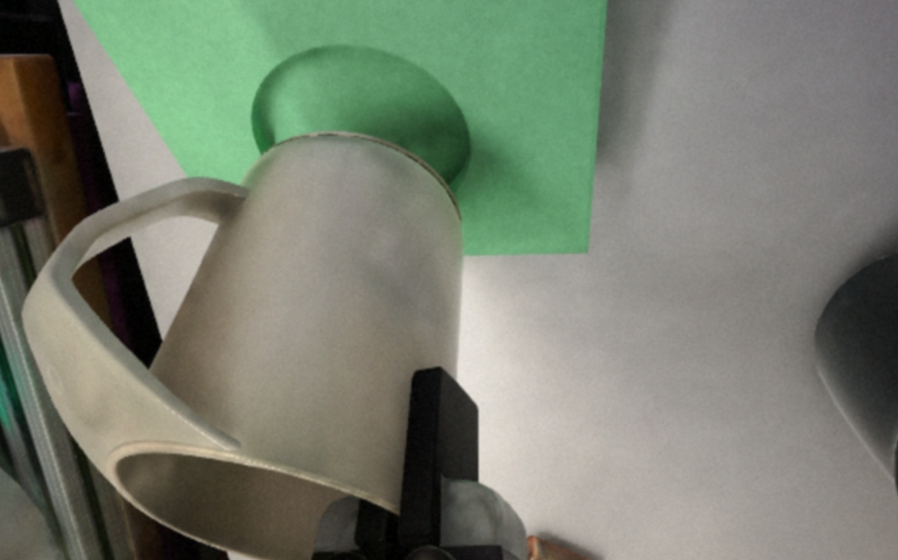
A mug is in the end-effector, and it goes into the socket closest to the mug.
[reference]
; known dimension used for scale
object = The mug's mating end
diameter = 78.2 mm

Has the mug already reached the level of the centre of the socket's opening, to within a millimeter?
no
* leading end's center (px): (352, 221)
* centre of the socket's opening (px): (360, 147)
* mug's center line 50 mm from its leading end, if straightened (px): (320, 343)
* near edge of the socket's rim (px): (385, 50)
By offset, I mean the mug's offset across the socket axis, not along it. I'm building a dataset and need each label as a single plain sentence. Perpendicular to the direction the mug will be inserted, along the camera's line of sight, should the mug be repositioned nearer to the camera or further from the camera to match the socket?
It should be repositioned nearer to the camera.
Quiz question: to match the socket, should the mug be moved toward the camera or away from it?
Toward it
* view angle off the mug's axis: 46 degrees
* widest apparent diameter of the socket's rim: 225 px
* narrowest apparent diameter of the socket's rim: 171 px
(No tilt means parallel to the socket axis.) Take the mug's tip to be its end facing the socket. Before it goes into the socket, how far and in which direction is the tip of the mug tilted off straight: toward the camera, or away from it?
2° away from the camera
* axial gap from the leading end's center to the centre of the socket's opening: 33.7 mm
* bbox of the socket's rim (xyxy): [252, 45, 470, 223]
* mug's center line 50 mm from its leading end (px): (321, 340)
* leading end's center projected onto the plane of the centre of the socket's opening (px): (369, 157)
